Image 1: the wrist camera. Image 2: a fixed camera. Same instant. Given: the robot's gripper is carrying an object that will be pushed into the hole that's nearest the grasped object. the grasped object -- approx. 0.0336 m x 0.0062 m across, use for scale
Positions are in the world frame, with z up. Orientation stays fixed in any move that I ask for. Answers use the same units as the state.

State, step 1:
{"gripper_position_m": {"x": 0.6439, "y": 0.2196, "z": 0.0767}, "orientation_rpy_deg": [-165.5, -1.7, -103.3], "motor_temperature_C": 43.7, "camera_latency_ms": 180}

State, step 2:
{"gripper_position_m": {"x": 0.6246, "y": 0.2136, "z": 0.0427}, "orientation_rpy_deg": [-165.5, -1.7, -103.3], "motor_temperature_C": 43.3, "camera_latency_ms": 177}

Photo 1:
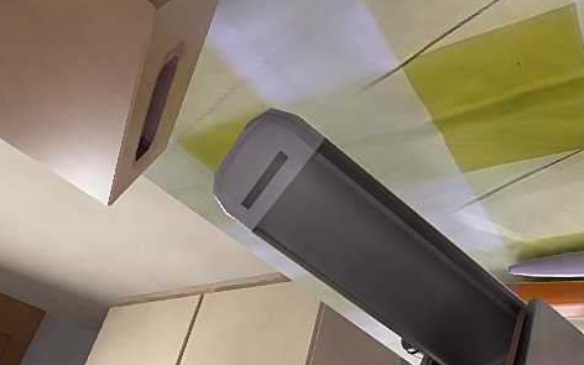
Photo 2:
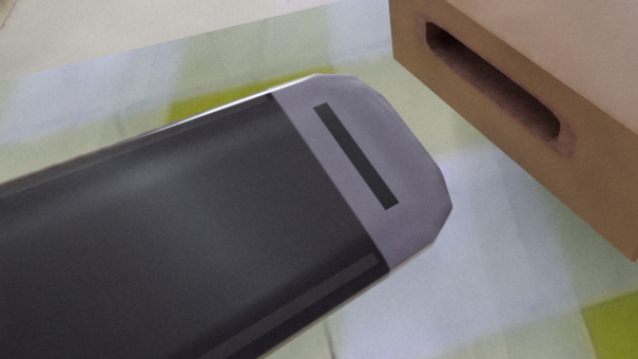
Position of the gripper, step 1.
{"x": 0.6439, "y": 0.2196, "z": 0.0767}
